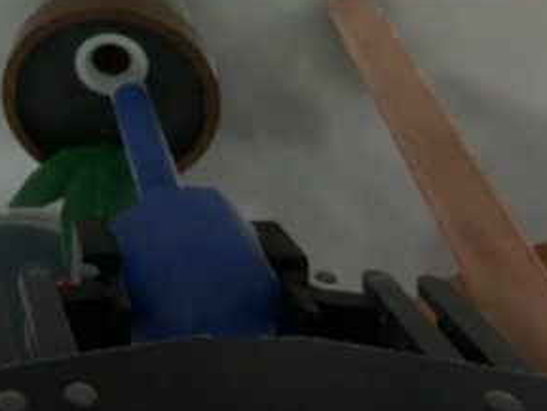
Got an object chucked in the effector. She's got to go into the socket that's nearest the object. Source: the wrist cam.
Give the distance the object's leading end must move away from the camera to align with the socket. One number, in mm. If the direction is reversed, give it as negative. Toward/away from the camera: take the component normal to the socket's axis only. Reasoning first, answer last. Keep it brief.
Leading end at (126, 85), socket at (111, 64)
Gap along the axis ≈ 3.7 mm
Pushed straight in, it lands at (126, 77)
Its miss has a component of 11.8 px away from the camera
Scale that way ≈ 2.77 px/mm
Offset = 11.8 / 2.77 = 4.3 mm
=> -4.3
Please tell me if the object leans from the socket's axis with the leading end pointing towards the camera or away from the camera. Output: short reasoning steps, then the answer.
Leading end at (126, 85)
50 mm back along its center line: (163, 200)
If it were straight, that would be at (127, 217)
The difference has a component of 17.2 px towards the camera
At about 3.32 px/mm, that's 17.2 / 3.32 = 5.2 mm
Its back end leans asin(5.2 / 50) = 6° that way, so its leading end points away from the camera
=> Away
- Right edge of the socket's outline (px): (136, 66)
